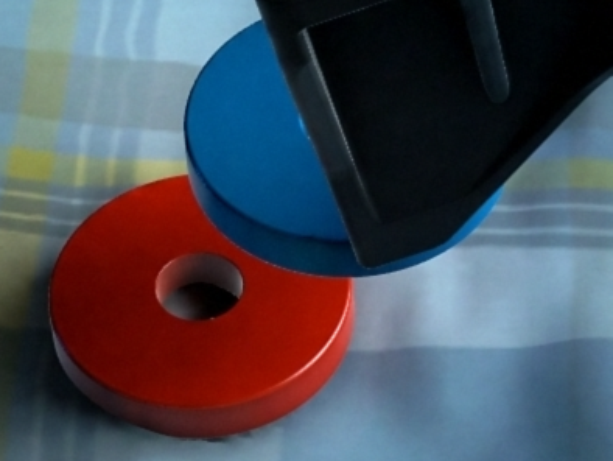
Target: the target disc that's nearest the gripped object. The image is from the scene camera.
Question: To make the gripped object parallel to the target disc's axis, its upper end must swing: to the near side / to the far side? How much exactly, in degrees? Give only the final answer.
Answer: 1° to the far side

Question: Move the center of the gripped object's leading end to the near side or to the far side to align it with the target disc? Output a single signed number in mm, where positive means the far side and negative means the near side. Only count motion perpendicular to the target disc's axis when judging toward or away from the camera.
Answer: +3

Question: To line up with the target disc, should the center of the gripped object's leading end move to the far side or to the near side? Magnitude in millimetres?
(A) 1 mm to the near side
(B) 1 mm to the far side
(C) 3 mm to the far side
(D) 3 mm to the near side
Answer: C

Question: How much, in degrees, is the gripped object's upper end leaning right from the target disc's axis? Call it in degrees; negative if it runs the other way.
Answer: +1
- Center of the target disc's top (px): [199, 285]
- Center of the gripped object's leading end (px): [347, 154]
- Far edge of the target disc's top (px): [191, 170]
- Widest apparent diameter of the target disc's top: 306 px
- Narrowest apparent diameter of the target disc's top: 235 px
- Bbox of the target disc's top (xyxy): [49, 170, 354, 407]
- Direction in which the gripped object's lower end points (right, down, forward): [0.08, 0.62, 0.78]
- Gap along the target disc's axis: 29 mm
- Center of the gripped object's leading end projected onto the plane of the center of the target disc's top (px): [356, 287]
